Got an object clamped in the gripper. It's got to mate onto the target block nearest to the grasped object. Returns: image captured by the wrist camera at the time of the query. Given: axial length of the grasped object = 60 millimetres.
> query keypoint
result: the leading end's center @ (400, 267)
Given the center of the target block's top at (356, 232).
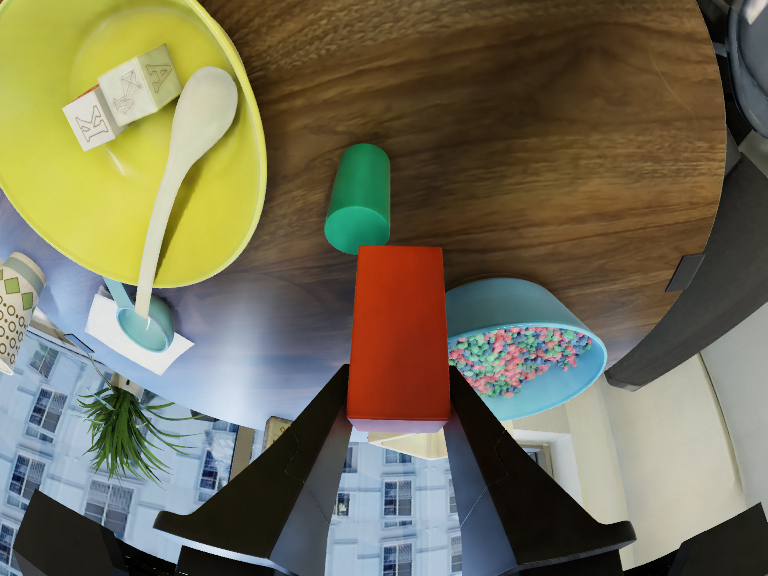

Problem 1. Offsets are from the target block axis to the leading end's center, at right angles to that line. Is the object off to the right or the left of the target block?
It's off to the right.
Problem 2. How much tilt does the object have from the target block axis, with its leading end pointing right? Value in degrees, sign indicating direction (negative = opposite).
0
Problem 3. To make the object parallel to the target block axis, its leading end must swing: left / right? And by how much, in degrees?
0 degrees
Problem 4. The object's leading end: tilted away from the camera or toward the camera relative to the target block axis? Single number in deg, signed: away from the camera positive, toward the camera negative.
-10
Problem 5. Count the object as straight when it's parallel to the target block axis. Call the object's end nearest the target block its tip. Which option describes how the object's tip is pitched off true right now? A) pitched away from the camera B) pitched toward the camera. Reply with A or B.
B
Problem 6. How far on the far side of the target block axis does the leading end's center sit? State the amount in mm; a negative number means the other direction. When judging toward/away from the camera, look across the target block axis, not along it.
-4
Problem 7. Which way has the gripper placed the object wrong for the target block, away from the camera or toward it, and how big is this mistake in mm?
Toward the camera, 4 mm.
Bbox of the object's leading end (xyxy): [358, 243, 442, 287]
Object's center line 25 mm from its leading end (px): (399, 327)
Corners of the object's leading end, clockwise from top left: (358, 243), (442, 244), (434, 287), (365, 286)
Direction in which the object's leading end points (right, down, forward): [0.03, -0.87, 0.49]
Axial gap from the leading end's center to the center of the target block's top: 22 mm
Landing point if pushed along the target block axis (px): (400, 229)
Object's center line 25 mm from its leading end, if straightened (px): (400, 321)
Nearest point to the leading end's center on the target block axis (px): (352, 270)
